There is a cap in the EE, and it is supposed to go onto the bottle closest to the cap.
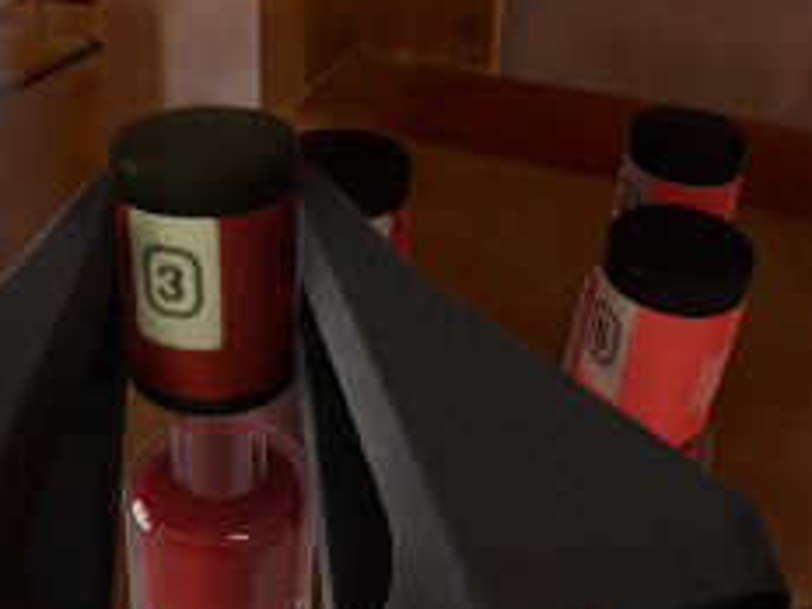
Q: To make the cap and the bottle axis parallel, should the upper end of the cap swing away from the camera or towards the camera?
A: towards
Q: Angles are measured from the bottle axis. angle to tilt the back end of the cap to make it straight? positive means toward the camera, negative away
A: +5°
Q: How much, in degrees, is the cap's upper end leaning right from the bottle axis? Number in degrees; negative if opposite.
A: -1
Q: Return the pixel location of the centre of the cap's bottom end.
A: (213, 365)
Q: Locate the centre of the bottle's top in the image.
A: (218, 407)
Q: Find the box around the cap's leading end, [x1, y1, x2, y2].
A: [128, 322, 297, 416]
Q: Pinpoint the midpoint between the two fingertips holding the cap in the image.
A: (207, 206)
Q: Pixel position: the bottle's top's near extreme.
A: (219, 440)
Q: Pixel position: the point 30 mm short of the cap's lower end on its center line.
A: (204, 148)
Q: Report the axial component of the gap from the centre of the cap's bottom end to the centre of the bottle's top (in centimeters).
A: 0.9 cm
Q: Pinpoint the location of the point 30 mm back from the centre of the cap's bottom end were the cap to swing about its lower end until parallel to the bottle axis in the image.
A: (208, 156)
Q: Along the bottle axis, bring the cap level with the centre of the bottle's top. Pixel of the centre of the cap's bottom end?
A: (214, 415)
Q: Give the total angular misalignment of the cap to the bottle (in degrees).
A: 5 deg
